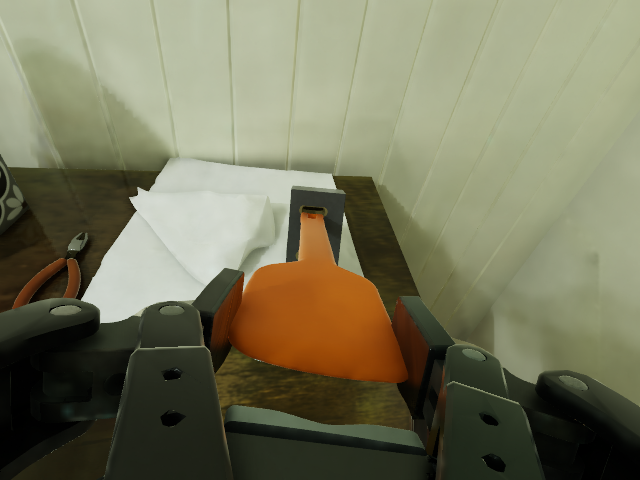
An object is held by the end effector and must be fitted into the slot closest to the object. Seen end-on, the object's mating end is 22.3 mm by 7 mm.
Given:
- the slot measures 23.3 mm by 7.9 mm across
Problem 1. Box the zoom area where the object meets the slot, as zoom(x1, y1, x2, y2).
zoom(260, 160, 360, 260)
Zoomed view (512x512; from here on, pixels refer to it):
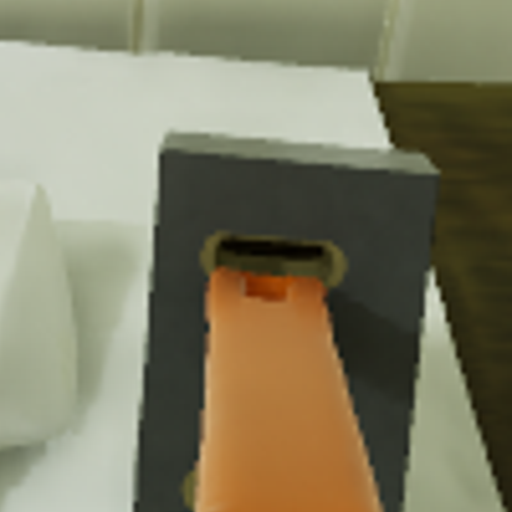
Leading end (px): (266, 287)
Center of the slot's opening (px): (273, 261)
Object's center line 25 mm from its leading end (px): (268, 311)
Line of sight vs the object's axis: 10°
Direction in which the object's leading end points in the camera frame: [-0.03, -0.24, 0.97]

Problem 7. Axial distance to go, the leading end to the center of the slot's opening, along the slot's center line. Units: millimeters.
Unclear when looking along the axis: roughly 0 to 26 mm. A side view would help.
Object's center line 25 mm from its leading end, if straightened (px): (268, 313)
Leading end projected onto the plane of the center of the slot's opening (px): (266, 286)

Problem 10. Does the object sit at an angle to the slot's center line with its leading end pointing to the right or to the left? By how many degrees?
0°

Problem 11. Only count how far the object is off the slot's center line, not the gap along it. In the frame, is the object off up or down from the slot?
down

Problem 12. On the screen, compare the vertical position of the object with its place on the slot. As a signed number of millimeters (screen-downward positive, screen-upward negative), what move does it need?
-4.7 mm

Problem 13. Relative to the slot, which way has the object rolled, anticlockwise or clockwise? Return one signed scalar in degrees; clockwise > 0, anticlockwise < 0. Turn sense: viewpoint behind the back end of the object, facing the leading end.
+1

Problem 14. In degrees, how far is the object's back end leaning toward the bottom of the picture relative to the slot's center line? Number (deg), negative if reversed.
-1
